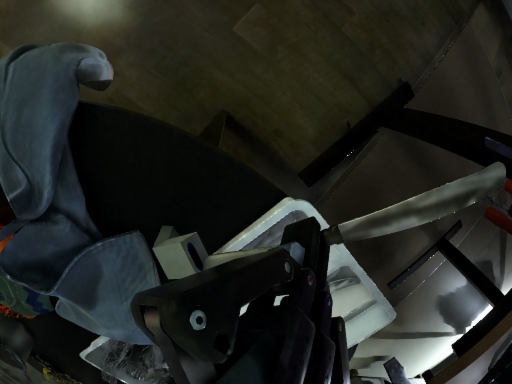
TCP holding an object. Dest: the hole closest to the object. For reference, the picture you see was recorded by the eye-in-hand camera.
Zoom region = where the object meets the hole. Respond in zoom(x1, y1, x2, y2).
zoom(160, 220, 260, 320)
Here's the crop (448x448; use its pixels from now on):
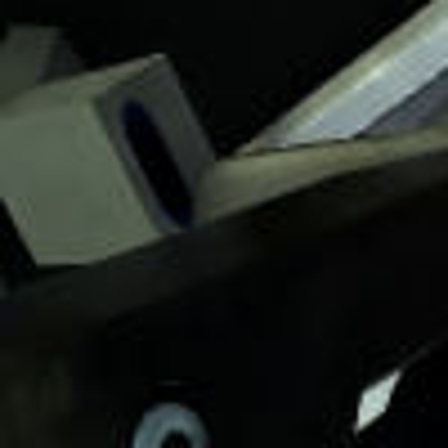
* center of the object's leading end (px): (206, 217)
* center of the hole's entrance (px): (158, 165)
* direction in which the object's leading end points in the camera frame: [-0.77, 0.34, 0.54]
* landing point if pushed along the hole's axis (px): (189, 219)
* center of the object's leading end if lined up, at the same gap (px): (175, 162)

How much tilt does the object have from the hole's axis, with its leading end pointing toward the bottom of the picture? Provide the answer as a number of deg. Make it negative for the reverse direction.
4

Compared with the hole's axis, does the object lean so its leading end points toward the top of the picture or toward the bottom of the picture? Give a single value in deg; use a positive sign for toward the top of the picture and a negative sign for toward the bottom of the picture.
-4

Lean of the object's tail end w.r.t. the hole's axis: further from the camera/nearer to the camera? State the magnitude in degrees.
2 degrees further

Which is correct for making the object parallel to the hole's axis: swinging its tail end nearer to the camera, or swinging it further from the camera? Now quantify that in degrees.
2 degrees nearer

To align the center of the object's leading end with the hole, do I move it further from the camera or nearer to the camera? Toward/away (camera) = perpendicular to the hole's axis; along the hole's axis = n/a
nearer

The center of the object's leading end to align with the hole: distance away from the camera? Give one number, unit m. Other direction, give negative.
-0.0056

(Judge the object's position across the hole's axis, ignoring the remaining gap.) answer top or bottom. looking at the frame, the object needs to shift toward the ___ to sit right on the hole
top

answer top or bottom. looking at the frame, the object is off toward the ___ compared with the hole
bottom
